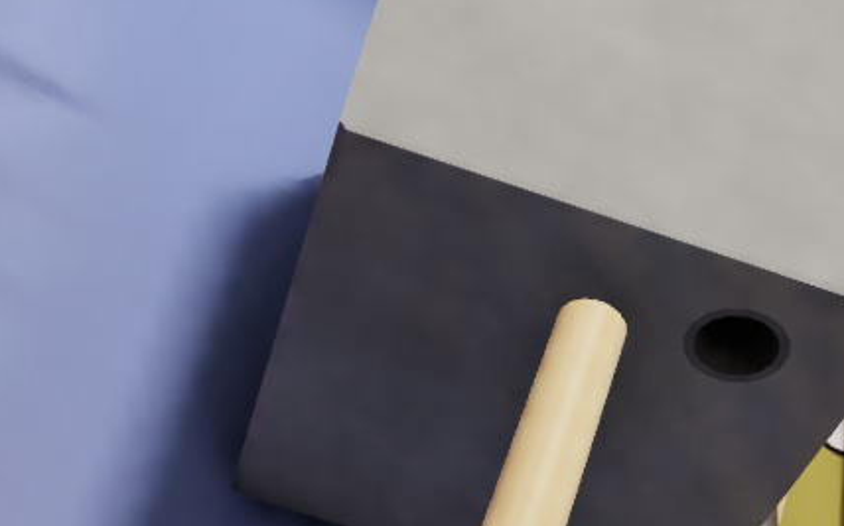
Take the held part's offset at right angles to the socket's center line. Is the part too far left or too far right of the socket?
left
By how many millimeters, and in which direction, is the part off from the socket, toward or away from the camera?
13 mm toward the camera
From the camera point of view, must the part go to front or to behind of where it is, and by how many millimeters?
To behind, 13 mm
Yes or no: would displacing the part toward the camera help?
No
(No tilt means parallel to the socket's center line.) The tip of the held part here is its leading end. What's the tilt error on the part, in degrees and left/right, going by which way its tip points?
6° right
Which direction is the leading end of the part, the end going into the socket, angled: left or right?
right
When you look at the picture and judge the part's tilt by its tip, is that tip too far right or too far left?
The tip is too far right.
